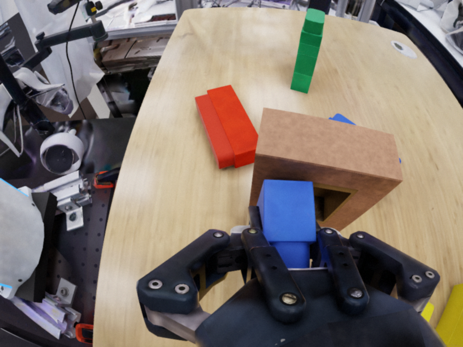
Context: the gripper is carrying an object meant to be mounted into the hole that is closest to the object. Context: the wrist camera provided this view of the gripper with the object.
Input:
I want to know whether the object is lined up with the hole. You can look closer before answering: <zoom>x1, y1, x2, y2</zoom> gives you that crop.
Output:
<zoom>150, 40, 420, 310</zoom>
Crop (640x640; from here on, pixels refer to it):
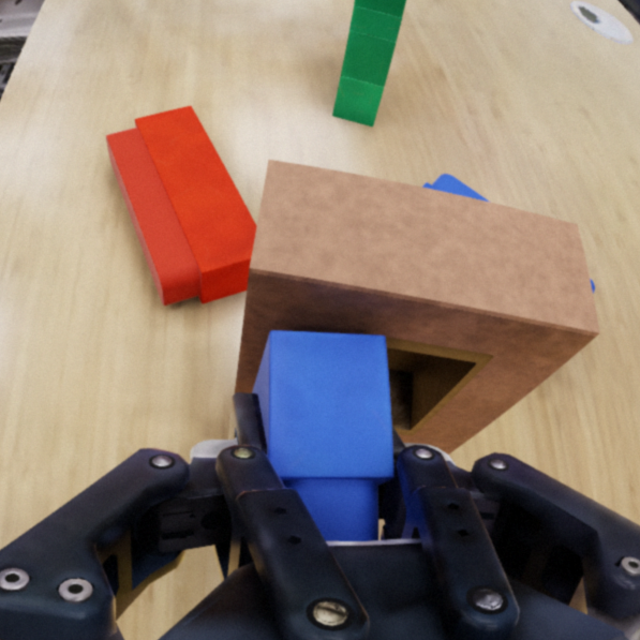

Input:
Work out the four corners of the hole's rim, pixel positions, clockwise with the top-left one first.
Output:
x=377, y=345, x=477, y=362, x=410, y=430, x=332, y=418

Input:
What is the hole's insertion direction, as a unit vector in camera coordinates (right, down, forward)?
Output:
[0.20, -0.85, 0.48]

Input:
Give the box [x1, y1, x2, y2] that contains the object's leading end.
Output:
[249, 329, 386, 403]

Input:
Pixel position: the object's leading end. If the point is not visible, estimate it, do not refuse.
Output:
x=307, y=373

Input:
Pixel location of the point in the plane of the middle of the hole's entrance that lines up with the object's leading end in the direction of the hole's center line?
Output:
x=309, y=360

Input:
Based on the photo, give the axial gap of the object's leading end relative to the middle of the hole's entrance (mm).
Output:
4.6 mm

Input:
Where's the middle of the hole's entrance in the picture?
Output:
x=396, y=395

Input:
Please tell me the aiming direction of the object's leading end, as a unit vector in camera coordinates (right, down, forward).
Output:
[0.06, -0.90, 0.43]

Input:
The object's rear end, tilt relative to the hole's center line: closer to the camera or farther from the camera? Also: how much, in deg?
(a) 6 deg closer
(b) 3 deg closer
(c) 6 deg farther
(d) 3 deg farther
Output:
c

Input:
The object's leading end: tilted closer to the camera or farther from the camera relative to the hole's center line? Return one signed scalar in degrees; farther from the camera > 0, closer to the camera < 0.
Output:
-6

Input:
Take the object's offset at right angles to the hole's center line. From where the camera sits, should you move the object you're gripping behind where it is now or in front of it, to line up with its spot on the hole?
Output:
Behind

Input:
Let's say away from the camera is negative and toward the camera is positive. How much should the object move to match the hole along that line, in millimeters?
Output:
-22.2 mm

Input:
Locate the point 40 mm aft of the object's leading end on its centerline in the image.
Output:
x=308, y=502
